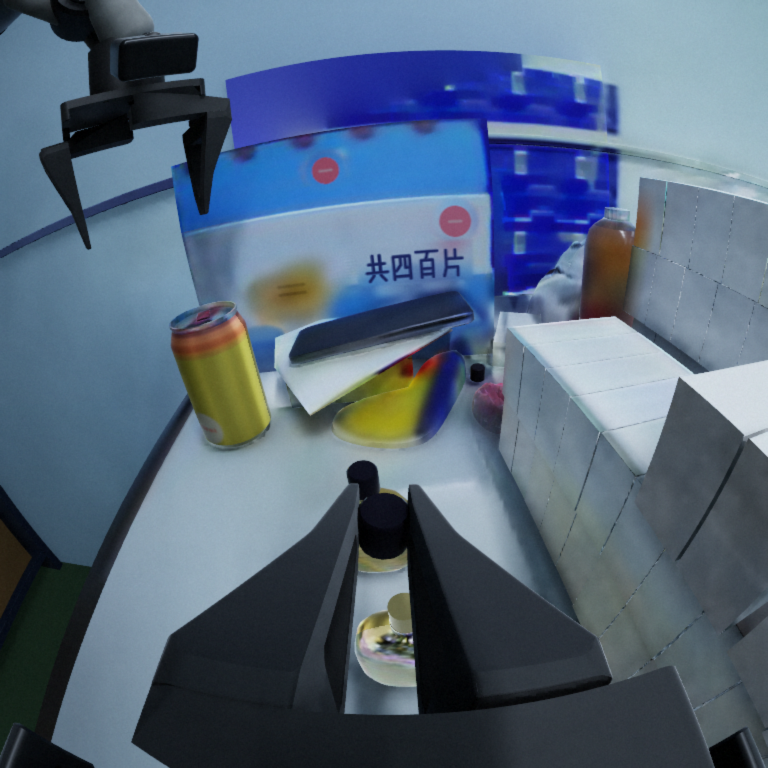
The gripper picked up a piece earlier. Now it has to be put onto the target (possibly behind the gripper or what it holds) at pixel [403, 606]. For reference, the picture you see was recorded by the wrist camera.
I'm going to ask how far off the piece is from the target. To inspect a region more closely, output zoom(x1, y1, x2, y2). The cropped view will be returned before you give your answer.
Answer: zoom(300, 490, 480, 670)
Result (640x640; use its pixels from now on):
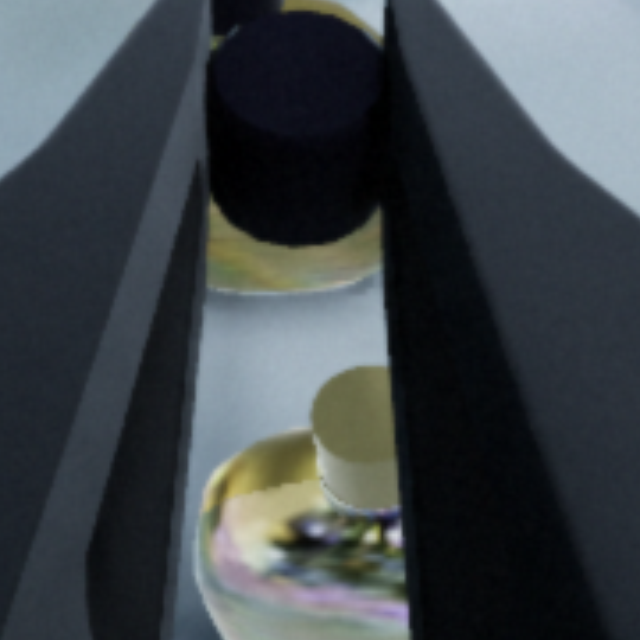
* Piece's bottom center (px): [297, 178]
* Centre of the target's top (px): [368, 413]
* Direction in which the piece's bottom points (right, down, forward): [-0.01, 0.86, 0.51]
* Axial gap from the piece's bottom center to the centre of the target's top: 33.2 mm
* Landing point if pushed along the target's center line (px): [330, 366]
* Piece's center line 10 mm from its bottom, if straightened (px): [285, 104]
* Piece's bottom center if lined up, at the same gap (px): [342, 231]
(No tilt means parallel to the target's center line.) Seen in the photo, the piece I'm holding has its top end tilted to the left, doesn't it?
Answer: No
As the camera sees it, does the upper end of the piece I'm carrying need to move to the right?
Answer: No
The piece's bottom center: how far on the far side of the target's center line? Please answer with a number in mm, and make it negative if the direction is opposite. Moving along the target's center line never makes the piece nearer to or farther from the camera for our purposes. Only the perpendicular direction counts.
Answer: +6.2
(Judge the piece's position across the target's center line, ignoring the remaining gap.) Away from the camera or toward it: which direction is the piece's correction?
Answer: Toward the camera.
